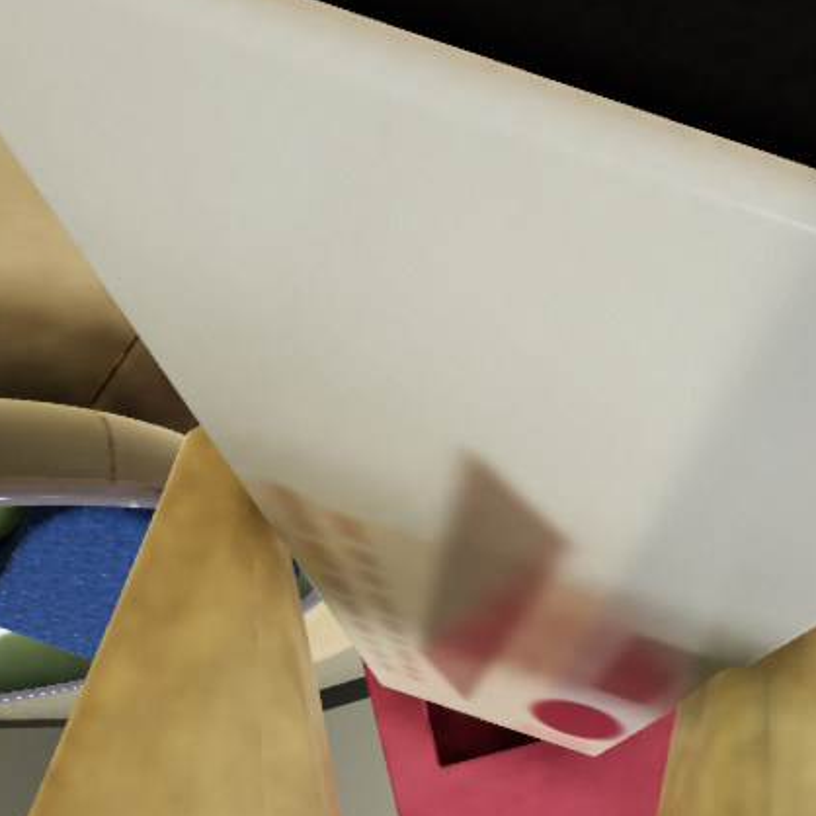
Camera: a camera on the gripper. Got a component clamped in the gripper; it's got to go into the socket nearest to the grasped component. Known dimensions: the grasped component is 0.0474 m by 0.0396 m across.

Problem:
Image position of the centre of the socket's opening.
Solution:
[530, 638]
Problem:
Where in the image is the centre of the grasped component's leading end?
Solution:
[517, 634]
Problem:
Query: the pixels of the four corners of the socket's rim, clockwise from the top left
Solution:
[389, 570], [617, 515], [672, 706], [438, 768]
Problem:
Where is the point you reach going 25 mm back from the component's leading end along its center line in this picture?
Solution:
[523, 603]
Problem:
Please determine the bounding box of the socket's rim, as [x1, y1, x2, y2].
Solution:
[389, 515, 672, 768]
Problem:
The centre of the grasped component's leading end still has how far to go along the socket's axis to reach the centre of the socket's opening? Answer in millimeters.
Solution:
Hard to tell when looking along the axis: probably 0 to 7 mm. A look from the side would settle it.
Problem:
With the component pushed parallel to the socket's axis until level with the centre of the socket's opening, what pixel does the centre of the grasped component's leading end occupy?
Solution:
[516, 637]
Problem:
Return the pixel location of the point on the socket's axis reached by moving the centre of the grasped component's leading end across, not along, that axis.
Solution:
[531, 635]
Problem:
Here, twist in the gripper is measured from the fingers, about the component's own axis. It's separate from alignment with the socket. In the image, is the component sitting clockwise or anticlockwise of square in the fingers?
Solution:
clockwise
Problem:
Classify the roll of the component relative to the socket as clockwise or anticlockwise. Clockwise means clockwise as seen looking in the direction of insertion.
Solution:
clockwise
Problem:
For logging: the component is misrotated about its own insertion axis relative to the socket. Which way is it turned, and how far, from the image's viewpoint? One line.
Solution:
clockwise 33 degrees
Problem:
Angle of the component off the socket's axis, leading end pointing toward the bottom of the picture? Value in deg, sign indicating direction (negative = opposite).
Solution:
3
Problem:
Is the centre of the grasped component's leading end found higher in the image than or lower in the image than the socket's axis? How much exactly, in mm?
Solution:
0.1 mm higher
